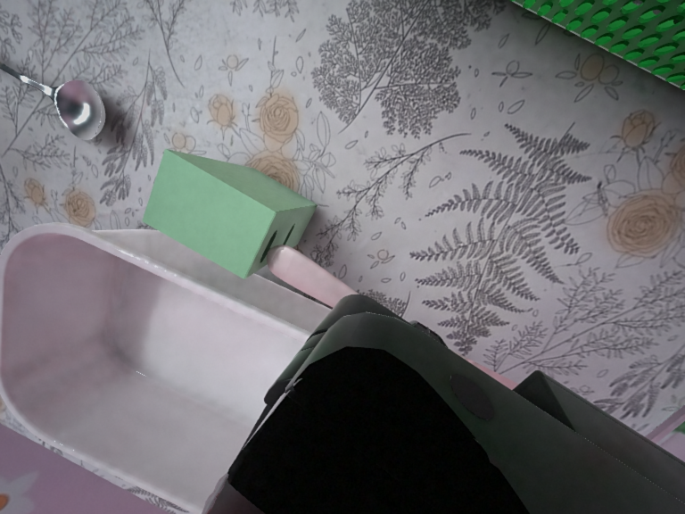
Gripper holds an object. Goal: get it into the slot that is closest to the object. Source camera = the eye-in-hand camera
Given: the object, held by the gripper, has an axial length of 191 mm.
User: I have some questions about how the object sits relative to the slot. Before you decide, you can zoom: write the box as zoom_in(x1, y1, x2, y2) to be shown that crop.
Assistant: zoom_in(240, 200, 400, 360)
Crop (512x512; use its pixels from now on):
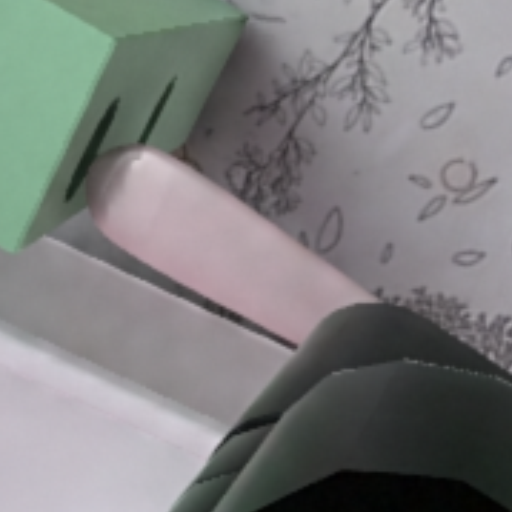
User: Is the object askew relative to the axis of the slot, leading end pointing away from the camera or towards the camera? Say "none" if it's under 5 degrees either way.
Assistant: none
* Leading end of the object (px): [89, 168]
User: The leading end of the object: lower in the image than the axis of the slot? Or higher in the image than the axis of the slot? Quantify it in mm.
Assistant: Lower, 2.3 mm
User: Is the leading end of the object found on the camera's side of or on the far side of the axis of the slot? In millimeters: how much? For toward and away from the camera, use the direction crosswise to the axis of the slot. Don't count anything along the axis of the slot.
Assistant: Camera's side, 0.1 mm
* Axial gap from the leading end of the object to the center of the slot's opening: 1.1 mm
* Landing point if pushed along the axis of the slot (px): [83, 164]
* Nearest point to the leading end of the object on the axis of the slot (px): [98, 154]
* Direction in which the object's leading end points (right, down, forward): [-0.86, -0.51, 0.04]
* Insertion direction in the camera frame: [-0.87, -0.50, -0.02]
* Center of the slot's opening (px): [91, 150]
